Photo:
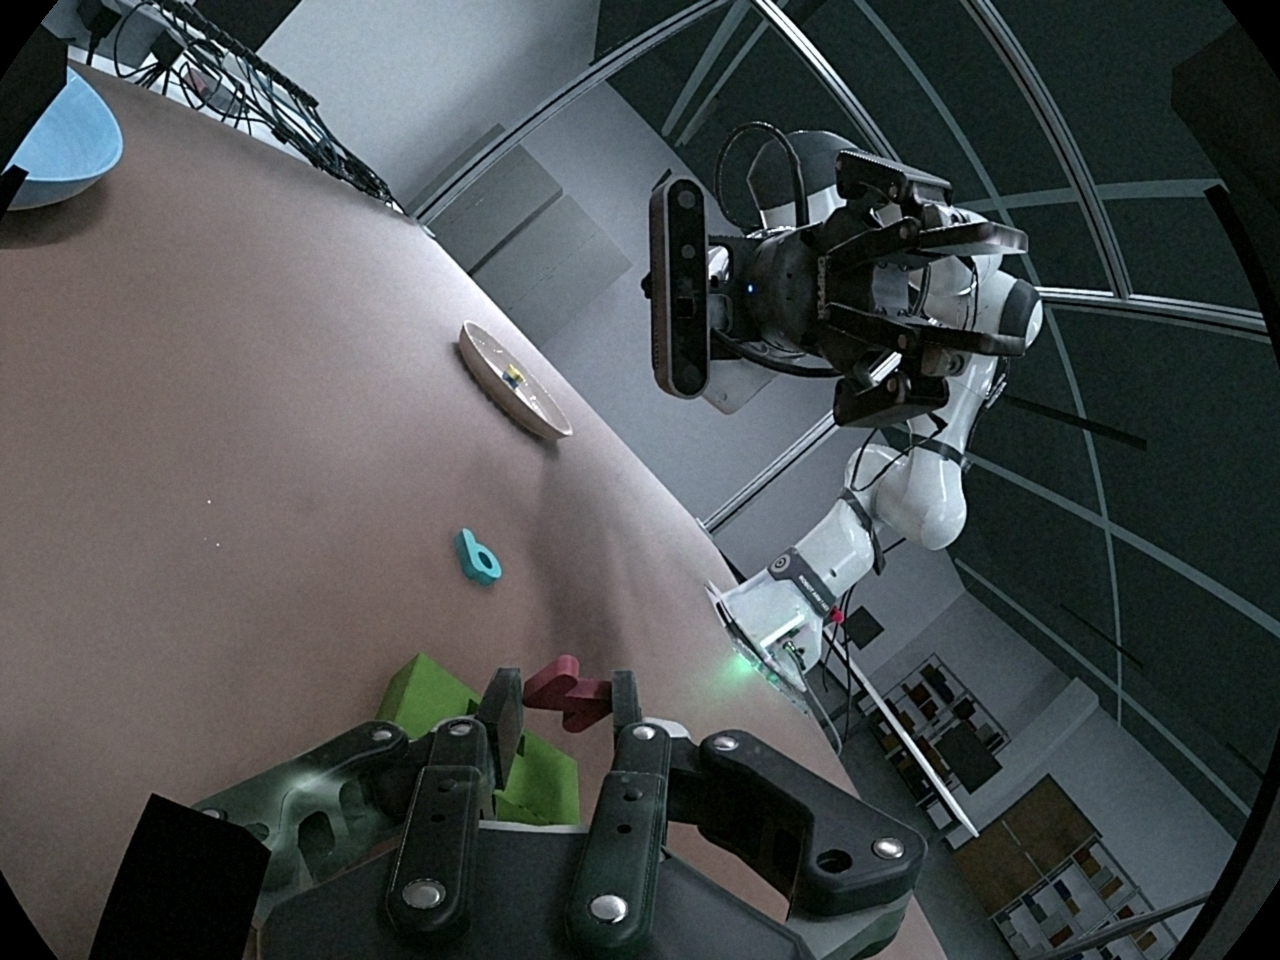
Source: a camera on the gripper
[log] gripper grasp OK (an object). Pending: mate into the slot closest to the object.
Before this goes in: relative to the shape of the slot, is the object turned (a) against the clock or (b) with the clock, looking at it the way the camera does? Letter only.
a
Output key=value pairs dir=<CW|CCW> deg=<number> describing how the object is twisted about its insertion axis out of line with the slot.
dir=CCW deg=2
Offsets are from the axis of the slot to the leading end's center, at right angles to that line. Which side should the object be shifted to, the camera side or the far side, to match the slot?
The far side, 5 mm.
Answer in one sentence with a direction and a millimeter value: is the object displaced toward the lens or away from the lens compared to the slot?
It is displaced 5 mm toward the lens.
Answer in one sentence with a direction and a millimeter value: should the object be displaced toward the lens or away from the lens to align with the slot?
It should be displaced 5 mm away from the lens.
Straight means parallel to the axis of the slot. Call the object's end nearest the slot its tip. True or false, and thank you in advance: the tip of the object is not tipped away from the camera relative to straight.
False
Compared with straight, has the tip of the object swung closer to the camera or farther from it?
farther
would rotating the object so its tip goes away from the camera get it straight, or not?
no
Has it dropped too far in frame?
Yes
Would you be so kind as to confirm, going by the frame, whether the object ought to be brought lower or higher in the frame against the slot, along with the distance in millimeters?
Higher, 5 mm
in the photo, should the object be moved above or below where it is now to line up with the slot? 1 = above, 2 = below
1
